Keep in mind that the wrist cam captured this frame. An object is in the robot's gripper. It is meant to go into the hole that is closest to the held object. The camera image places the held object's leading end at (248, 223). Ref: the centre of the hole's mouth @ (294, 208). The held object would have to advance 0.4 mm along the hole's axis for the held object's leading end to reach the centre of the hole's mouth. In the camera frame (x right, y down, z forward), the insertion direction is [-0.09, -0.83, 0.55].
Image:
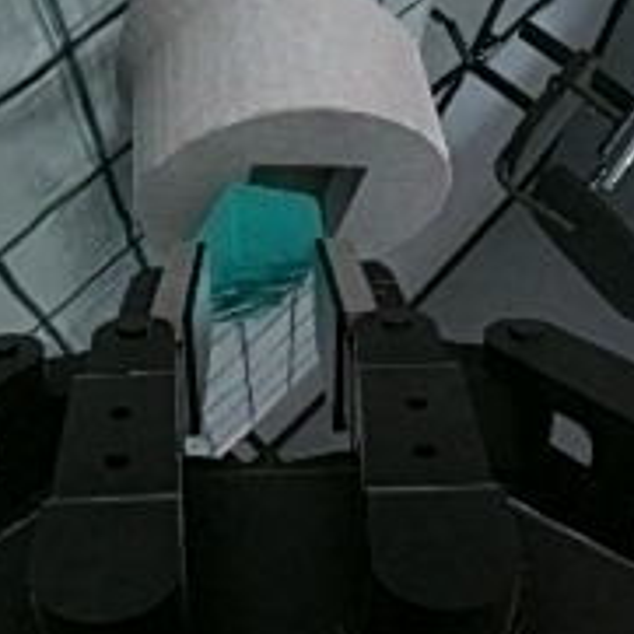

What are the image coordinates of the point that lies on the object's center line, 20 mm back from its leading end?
(254, 307)
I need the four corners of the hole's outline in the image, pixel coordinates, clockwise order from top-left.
(251, 163), (369, 166), (330, 244), (228, 244)
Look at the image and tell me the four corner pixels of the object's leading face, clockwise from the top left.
(228, 180), (317, 195), (264, 259), (184, 248)
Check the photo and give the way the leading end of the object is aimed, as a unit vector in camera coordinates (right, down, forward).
[-0.08, -0.82, 0.56]
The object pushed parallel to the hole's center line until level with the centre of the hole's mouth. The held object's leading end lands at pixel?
(248, 221)
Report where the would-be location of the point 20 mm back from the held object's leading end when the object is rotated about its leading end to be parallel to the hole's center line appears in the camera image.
(256, 307)
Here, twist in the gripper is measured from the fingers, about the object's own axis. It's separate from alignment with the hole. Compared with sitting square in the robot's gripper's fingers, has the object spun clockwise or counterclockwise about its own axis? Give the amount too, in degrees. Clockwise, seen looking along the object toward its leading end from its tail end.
Clockwise, 23°
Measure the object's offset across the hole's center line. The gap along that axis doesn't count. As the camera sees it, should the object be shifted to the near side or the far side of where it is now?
the near side
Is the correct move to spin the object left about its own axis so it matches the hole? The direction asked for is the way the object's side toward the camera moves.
Yes
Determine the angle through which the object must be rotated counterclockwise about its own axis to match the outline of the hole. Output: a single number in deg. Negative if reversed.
+13
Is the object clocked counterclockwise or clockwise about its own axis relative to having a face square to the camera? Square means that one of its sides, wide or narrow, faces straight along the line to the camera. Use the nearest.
Clockwise
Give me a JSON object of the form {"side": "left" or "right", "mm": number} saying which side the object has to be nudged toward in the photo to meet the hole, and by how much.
{"side": "right", "mm": 10.3}
